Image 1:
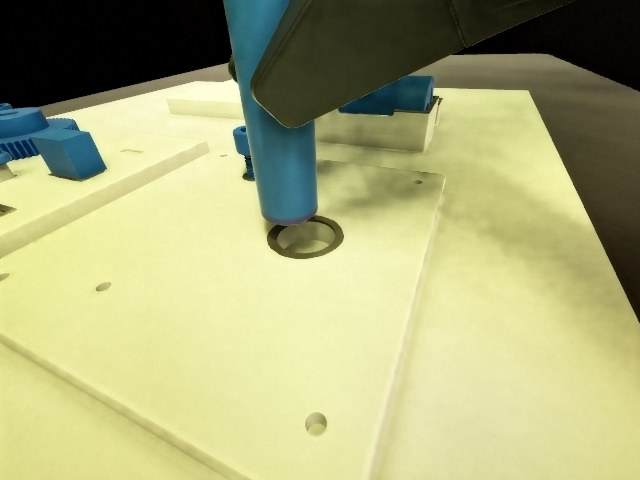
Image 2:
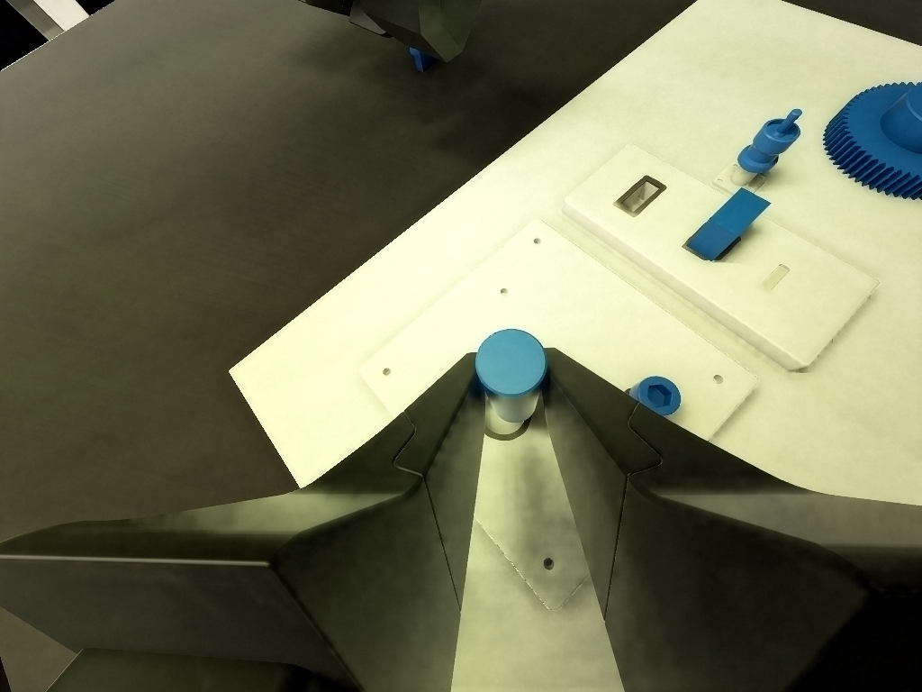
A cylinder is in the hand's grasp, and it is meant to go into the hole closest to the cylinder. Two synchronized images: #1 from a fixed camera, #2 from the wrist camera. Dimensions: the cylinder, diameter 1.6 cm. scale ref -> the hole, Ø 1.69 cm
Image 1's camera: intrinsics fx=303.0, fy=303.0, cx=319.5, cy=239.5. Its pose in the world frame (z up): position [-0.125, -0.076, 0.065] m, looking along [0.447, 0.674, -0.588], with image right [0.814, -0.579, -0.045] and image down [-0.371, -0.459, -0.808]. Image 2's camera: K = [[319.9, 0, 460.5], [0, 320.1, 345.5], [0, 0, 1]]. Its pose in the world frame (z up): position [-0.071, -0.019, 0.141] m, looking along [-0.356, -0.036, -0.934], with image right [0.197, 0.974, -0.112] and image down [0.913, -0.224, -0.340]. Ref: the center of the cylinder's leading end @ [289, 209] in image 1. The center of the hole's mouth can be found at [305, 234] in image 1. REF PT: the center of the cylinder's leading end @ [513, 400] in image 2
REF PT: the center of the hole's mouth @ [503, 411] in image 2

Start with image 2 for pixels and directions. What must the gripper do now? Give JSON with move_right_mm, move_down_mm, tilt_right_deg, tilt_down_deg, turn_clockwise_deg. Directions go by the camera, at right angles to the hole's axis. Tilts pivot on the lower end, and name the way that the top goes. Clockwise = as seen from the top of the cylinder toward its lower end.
{"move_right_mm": -4.0, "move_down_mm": 2.9, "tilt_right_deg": 3, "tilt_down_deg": 0, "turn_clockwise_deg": 0}

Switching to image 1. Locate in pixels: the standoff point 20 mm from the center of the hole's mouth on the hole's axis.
[300, 169]

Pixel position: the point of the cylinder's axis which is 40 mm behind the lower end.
[271, 41]

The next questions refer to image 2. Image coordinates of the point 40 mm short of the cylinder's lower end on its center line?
[511, 371]

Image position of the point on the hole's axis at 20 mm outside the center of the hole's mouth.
[503, 402]

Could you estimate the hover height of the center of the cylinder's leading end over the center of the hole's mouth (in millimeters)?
7.1 mm

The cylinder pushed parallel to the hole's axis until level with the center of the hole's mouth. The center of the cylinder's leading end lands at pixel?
[513, 403]

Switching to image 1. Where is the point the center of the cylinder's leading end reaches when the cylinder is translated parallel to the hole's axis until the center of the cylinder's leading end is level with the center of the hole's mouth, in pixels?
[292, 230]
